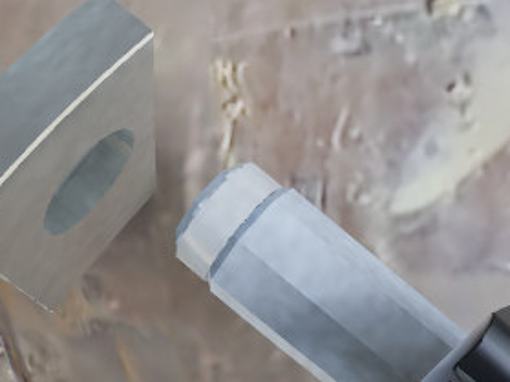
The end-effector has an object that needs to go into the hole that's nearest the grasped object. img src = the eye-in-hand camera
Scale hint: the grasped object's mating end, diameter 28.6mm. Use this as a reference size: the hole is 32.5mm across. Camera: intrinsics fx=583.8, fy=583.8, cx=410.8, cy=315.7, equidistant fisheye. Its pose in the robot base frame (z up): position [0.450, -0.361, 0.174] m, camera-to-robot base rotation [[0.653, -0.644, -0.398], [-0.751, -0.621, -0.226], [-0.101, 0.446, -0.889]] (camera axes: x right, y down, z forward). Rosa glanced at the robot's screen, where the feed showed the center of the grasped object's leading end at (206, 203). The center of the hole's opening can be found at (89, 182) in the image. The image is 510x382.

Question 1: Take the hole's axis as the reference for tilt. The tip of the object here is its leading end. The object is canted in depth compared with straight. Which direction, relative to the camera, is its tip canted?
Away from the camera

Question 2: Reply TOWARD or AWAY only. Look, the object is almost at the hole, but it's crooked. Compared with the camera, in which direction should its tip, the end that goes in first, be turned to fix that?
TOWARD

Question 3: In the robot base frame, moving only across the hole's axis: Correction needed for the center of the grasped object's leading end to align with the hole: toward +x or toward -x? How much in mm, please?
-x, 13 mm

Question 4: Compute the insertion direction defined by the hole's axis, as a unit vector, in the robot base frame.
[0.00, 1.00, 0.00]

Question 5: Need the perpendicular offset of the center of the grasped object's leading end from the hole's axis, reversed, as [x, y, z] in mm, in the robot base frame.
[-13.1, 0.1, 6.5]

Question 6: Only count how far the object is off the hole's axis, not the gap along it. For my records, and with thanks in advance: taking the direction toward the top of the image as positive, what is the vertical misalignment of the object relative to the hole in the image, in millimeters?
+15 mm

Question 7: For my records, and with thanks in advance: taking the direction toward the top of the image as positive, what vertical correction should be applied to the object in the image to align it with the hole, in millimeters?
-15 mm

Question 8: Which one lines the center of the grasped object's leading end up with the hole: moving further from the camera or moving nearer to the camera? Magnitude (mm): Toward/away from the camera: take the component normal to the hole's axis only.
Further, 1 mm
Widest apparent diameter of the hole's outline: 134 px
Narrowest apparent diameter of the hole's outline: 43 px
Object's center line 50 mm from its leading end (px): (366, 335)
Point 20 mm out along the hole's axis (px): (147, 232)
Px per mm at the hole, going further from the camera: 1.3
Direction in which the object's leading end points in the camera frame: [-0.76, -0.63, -0.17]
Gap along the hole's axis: 27 mm
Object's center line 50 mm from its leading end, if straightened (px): (365, 333)
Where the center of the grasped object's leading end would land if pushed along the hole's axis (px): (126, 135)
